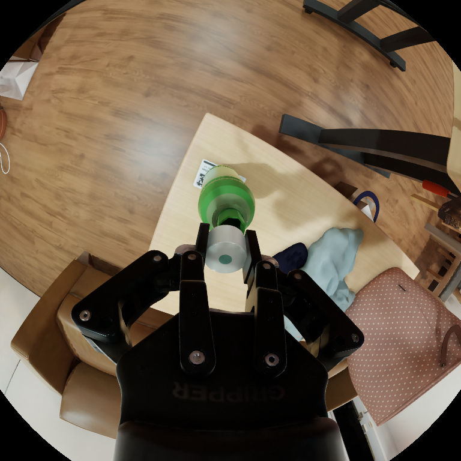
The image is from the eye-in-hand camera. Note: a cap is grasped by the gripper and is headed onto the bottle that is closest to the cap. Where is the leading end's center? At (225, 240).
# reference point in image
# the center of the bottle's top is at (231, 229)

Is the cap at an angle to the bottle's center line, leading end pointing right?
yes
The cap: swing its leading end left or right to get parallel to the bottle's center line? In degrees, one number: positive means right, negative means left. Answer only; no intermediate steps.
-6
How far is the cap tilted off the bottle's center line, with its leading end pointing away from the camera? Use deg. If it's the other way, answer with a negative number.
-9
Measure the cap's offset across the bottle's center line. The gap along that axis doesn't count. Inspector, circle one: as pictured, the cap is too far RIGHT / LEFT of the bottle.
Left
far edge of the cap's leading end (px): (228, 254)
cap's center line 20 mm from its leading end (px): (225, 258)
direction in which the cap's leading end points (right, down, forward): [-0.01, -0.58, 0.81]
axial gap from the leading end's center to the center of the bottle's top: 18.7 mm
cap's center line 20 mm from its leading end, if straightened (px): (227, 254)
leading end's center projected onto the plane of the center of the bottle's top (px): (224, 230)
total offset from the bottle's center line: 6.6 mm
